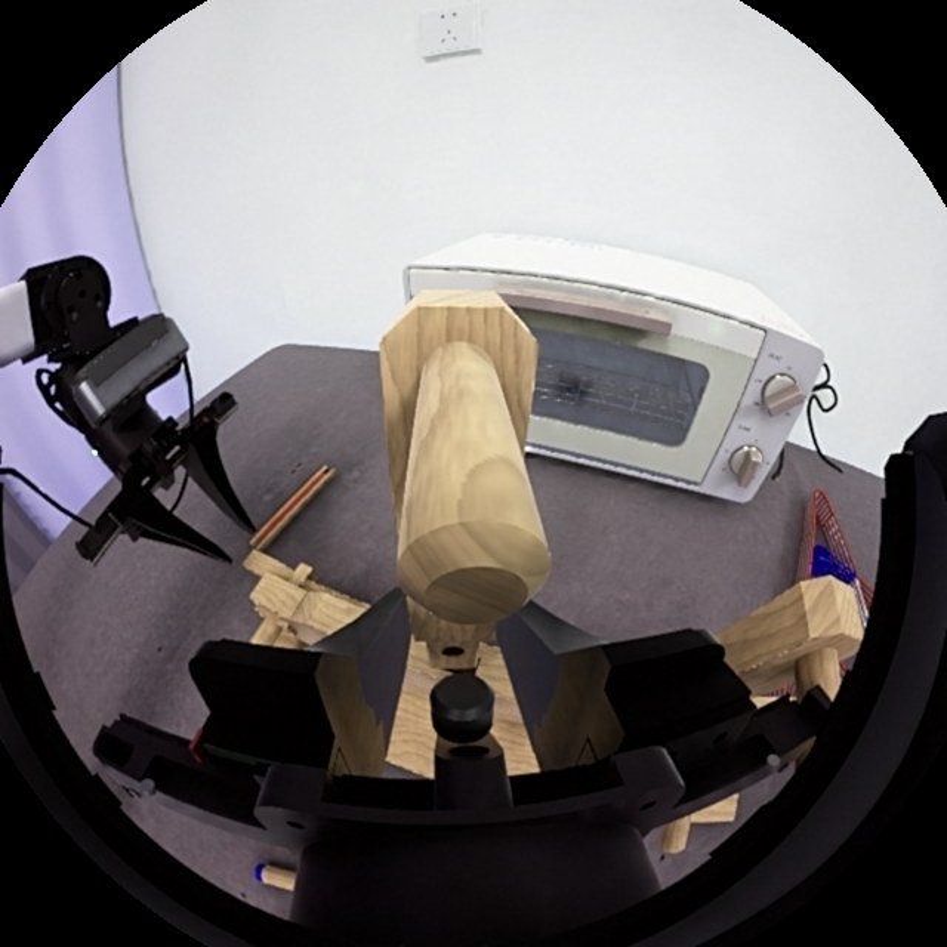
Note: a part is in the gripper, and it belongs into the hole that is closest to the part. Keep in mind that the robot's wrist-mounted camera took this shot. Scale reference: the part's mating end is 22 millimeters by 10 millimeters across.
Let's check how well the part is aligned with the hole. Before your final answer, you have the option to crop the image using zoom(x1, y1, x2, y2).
zoom(360, 570, 530, 740)
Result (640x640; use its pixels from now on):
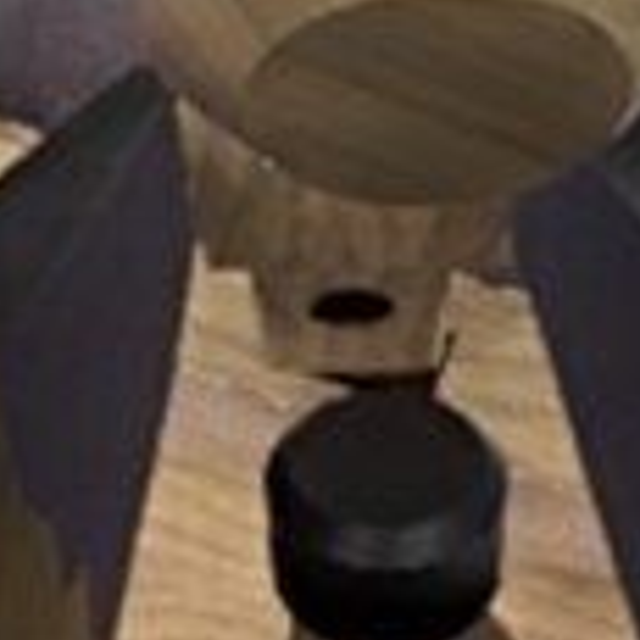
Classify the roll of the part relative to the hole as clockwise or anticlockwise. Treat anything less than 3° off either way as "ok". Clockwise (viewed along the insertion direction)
Anticlockwise
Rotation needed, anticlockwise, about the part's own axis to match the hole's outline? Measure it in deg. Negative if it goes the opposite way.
-22
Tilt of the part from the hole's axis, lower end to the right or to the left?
Left
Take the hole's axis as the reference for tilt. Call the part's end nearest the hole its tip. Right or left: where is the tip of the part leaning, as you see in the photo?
left
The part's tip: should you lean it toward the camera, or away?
away
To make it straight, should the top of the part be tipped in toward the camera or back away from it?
It should be tipped 7 degrees in toward the camera.
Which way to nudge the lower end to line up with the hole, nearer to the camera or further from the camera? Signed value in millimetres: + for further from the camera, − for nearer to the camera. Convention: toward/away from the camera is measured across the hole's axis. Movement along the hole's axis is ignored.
3
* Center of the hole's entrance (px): [356, 347]
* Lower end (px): [350, 338]
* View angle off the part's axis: 25°
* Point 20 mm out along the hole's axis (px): [347, 299]
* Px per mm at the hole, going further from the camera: 6.9
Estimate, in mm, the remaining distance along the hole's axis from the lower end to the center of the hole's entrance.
Can't tell exactly at this size: roughly 5 to 25 mm. A closer look would settle it.
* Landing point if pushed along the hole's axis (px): [355, 366]
